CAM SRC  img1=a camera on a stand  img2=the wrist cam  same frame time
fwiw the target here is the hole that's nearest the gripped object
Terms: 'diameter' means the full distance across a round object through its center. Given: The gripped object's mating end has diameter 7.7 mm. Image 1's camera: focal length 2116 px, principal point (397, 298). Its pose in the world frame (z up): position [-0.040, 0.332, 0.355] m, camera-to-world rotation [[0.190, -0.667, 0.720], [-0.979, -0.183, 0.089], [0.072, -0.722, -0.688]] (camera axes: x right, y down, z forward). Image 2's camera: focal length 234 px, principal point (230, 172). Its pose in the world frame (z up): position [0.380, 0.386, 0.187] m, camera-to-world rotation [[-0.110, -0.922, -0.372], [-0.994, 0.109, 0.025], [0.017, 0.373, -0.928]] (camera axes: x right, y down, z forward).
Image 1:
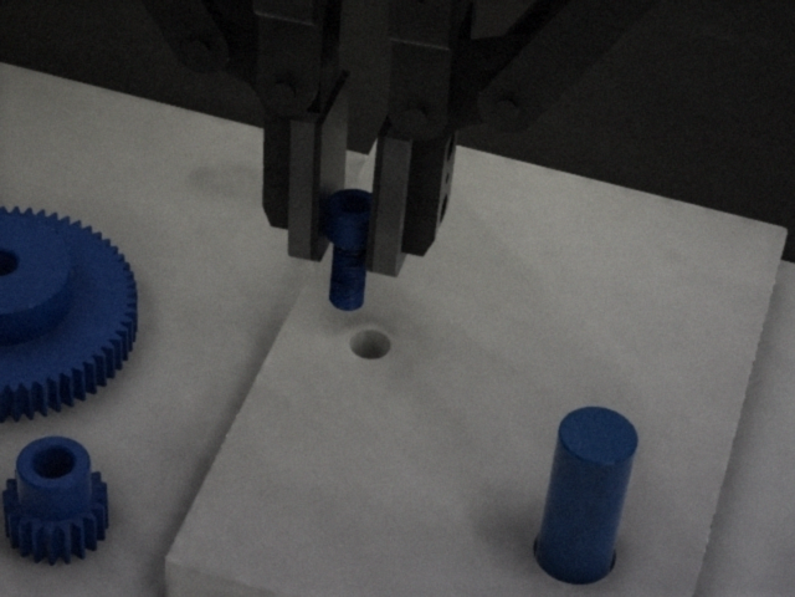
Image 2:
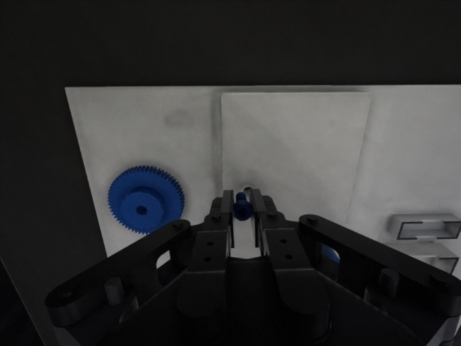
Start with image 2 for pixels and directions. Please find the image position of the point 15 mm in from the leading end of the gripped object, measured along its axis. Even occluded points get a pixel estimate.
(241, 205)
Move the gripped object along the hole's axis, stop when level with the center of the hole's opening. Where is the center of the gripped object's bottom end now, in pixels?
(240, 190)
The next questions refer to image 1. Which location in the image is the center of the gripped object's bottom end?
(346, 300)
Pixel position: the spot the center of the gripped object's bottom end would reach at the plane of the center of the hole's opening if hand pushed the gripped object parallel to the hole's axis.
(343, 332)
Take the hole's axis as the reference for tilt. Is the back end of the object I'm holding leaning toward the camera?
No.
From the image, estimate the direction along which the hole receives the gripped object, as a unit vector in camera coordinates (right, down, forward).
[-0.07, 0.72, 0.69]
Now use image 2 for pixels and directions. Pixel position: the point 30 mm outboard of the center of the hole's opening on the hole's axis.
(252, 212)
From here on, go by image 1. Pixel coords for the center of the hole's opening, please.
(370, 343)
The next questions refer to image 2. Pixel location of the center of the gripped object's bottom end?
(240, 196)
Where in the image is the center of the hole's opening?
(248, 192)
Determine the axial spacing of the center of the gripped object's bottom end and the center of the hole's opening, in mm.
10.0 mm
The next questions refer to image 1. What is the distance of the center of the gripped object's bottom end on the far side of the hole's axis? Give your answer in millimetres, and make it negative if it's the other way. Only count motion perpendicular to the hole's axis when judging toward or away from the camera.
3.0
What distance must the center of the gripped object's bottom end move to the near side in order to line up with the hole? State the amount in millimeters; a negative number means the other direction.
3.0
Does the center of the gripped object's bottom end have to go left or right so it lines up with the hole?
Right
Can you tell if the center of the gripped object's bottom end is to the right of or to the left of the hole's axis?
Left
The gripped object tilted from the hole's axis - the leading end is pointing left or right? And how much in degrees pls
Left, 1°
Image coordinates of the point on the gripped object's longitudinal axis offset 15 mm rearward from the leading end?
(350, 247)
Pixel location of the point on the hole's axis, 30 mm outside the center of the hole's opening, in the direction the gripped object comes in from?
(379, 244)
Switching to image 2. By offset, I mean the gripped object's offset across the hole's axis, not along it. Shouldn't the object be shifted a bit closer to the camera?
No
